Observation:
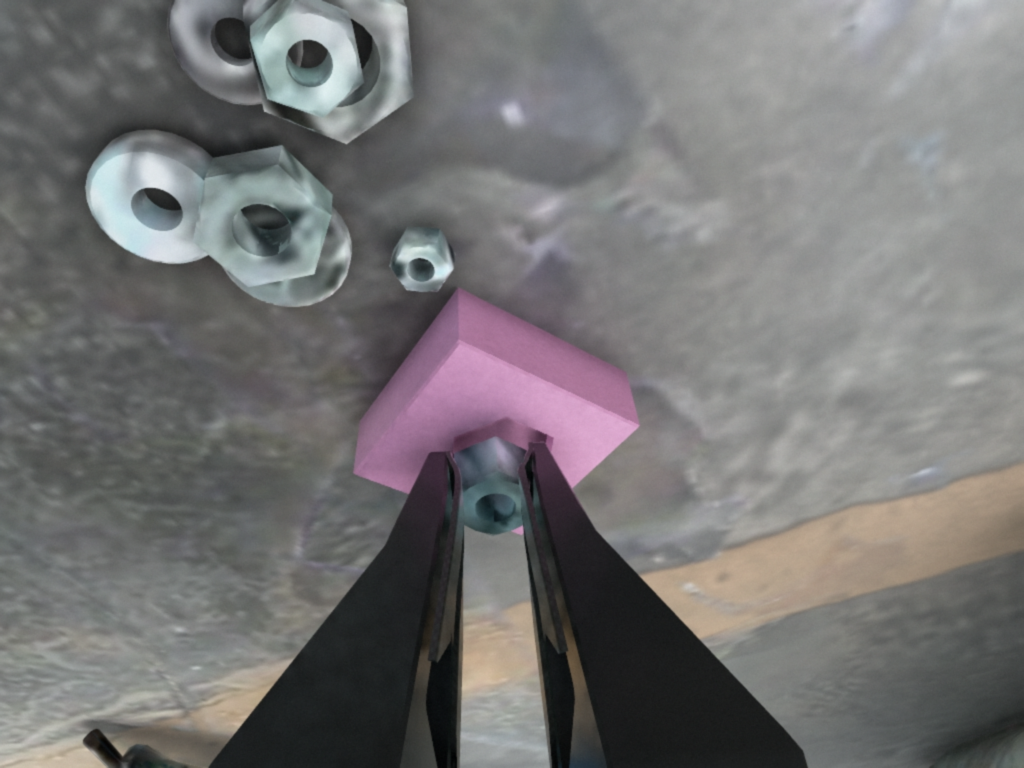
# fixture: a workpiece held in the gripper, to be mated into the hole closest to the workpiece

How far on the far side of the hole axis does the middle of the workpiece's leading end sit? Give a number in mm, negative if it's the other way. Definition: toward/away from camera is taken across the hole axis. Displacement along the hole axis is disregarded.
-0.1
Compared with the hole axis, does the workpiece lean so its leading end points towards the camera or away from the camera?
Away
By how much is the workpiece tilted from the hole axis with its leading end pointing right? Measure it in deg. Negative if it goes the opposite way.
0
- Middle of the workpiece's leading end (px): (493, 467)
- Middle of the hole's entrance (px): (501, 457)
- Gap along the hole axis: 2.6 mm
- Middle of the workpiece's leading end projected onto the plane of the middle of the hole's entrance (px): (492, 457)
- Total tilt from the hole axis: 4°
